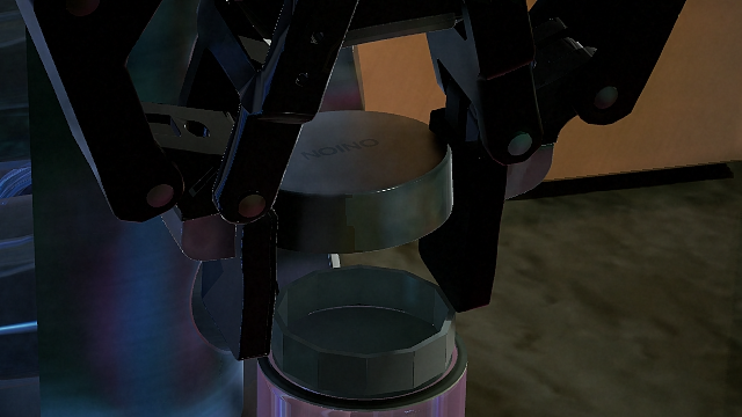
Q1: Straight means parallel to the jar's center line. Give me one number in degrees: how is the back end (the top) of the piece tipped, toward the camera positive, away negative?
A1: -4°

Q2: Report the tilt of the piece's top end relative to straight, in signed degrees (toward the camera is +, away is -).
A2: -4°

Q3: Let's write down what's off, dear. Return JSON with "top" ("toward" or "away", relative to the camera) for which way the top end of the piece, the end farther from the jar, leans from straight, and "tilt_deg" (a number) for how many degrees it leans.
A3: {"top": "away", "tilt_deg": 4}

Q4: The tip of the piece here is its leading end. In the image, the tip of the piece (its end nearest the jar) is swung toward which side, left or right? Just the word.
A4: right

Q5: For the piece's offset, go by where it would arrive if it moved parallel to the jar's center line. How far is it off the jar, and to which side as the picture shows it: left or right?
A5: 4 mm to the left

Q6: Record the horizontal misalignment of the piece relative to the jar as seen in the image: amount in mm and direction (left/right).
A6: 4 mm left
